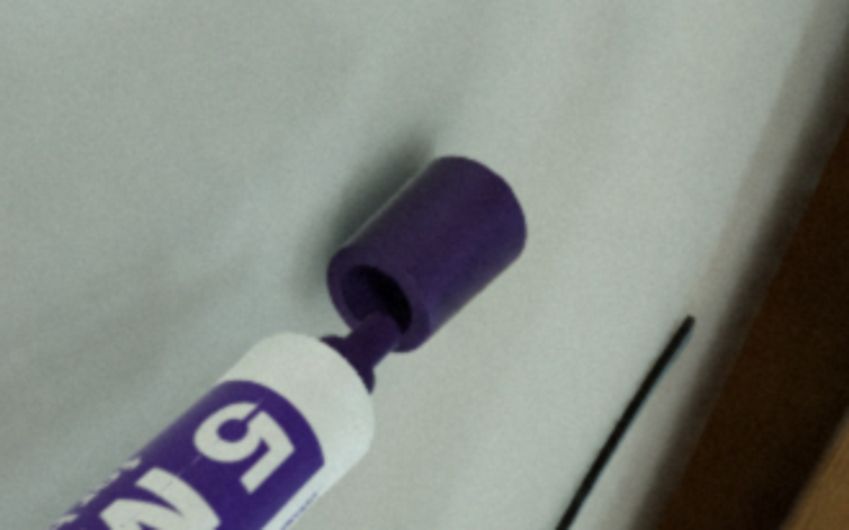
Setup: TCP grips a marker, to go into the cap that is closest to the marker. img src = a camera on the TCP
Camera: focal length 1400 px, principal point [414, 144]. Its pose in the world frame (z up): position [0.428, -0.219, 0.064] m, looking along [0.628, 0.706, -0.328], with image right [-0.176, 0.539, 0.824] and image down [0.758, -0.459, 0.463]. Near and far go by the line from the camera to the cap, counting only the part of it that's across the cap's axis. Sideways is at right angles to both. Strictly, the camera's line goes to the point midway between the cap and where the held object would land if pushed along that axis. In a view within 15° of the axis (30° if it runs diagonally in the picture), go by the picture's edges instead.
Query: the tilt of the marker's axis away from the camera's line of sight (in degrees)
41
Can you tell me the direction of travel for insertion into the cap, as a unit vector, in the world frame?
[0.00, 1.00, 0.01]
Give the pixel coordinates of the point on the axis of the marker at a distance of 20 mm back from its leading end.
[304, 404]
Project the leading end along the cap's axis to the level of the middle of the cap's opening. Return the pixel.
[425, 289]
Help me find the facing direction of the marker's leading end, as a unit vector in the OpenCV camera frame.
[0.46, -0.35, 0.82]
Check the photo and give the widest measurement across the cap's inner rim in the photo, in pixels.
86
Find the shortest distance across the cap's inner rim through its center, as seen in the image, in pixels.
54
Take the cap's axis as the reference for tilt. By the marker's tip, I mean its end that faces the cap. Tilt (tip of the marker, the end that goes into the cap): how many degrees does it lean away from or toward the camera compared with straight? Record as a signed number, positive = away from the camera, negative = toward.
10°
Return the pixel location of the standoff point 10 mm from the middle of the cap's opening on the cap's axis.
[330, 343]
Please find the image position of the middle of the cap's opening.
[375, 301]
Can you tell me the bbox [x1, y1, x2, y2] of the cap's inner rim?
[341, 264, 411, 337]
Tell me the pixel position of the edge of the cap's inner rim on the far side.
[356, 319]
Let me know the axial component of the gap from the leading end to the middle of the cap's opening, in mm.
8
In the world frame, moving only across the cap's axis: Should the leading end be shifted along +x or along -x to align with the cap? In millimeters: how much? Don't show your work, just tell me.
7 mm +x
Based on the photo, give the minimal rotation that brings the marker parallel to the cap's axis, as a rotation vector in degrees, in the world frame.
[4, 0, 10]
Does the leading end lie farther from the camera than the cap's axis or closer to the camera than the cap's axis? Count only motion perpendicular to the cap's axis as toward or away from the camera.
closer
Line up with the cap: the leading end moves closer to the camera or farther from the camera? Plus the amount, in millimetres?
9 mm farther
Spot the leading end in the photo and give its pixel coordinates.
[390, 323]
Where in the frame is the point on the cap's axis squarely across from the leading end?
[340, 334]
